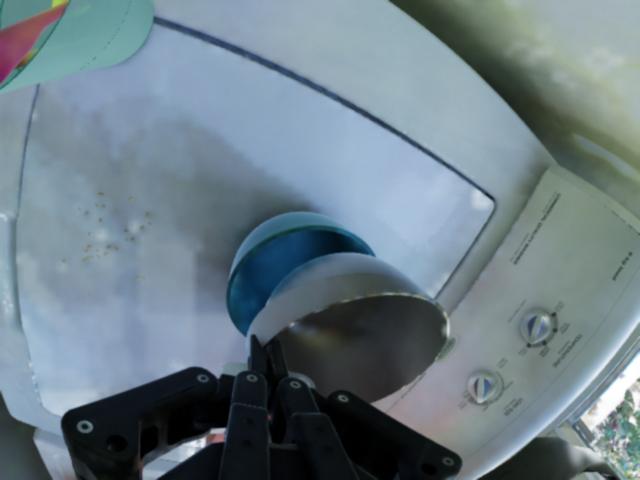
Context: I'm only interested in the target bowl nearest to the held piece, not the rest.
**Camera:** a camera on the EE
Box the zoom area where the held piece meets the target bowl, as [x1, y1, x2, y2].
[160, 130, 440, 410]
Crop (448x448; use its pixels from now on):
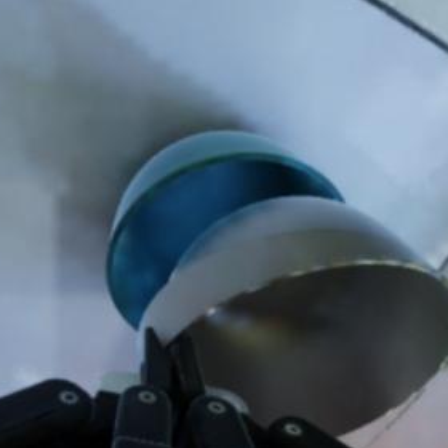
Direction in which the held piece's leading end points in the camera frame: [-0.21, -0.56, 0.80]
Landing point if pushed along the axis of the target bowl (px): (263, 242)
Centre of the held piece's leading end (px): (272, 262)
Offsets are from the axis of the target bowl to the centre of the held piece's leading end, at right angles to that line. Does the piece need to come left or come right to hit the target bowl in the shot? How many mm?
Left, 16.4 mm
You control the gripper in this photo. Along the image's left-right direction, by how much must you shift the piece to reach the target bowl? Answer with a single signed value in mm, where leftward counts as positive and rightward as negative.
+16.4 mm
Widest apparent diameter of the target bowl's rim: 240 px
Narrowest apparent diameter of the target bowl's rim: 181 px
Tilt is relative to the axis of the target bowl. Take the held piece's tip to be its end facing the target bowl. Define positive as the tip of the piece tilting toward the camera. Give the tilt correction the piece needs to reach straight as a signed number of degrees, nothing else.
-4
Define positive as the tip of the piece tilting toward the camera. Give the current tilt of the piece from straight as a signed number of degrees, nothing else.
4
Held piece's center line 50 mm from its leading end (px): (305, 356)
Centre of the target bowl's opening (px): (235, 268)
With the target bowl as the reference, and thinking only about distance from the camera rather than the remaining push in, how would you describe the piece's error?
Closer to the camera than the target
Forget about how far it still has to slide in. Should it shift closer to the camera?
No
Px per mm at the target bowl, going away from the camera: 1.6
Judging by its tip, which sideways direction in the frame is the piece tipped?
Right
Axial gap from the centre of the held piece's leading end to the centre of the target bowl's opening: 15.0 mm
